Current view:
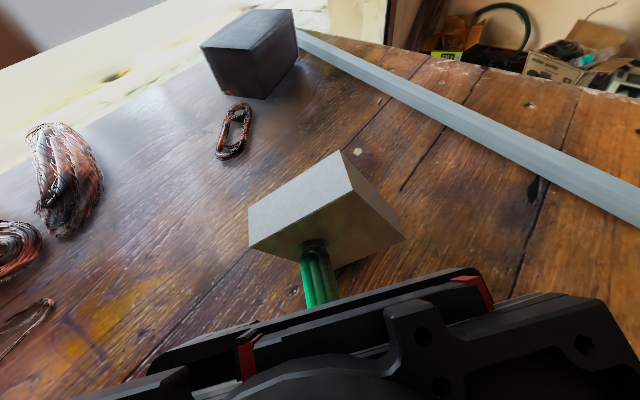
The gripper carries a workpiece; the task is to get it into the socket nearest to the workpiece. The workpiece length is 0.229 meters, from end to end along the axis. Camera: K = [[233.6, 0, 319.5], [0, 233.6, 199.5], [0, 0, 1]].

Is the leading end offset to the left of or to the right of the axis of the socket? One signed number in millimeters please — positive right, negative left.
-0.6

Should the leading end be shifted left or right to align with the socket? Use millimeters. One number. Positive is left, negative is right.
-0.6

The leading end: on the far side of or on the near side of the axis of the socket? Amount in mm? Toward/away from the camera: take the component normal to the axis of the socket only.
far side, 0.4 mm

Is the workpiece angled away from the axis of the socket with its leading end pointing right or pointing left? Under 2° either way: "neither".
neither
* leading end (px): (312, 247)
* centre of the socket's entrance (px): (313, 246)
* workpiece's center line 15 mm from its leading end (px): (316, 270)
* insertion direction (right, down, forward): [-0.19, -0.80, 0.57]
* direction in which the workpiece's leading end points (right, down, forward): [-0.21, -0.79, 0.58]

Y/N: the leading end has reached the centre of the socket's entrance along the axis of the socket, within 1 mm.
yes
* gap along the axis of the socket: 0.6 mm
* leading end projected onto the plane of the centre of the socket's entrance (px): (312, 246)
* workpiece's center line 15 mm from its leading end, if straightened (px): (316, 270)
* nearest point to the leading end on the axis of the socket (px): (313, 247)
